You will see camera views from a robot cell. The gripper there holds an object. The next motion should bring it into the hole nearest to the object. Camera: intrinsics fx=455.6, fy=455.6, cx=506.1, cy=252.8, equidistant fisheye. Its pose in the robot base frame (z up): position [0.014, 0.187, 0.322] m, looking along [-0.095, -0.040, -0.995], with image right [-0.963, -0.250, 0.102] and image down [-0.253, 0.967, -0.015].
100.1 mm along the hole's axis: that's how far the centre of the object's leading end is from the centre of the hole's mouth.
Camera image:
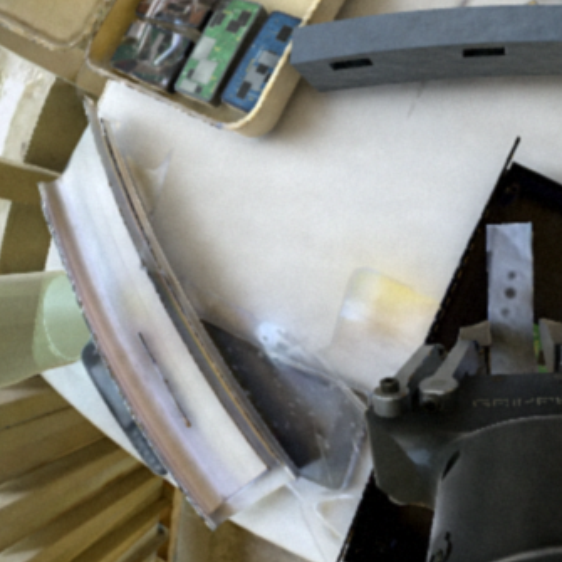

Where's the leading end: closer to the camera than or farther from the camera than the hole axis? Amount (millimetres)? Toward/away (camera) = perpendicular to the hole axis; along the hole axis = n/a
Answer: Unclear from this view: somewhere between 13.0 mm closer and 3.0 mm closer. A closer look or another angle would help.
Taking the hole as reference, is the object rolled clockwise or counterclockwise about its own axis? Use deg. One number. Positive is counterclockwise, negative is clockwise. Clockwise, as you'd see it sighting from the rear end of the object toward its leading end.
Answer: 0
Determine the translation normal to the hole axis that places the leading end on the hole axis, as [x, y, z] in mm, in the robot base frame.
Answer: [7.5, 2.4, -6.9]
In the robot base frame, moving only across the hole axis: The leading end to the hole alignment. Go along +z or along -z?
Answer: -z
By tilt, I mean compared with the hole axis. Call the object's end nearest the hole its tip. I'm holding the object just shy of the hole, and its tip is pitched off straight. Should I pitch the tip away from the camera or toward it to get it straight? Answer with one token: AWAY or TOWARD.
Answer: TOWARD
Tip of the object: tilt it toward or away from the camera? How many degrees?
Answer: Toward, 6°
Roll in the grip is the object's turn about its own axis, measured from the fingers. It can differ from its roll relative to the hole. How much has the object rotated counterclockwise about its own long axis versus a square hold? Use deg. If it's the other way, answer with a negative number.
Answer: -1
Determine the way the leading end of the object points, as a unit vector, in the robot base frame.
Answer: [0.29, -0.95, -0.10]
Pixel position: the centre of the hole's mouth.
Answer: (484, 52)
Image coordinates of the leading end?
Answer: (509, 224)
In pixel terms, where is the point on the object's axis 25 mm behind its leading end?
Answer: (511, 273)
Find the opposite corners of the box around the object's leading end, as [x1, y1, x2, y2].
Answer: [487, 222, 532, 227]
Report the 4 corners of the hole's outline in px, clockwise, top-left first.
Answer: (461, 49), (506, 47), (505, 55), (462, 57)
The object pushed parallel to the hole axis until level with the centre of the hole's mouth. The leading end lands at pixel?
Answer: (498, 46)
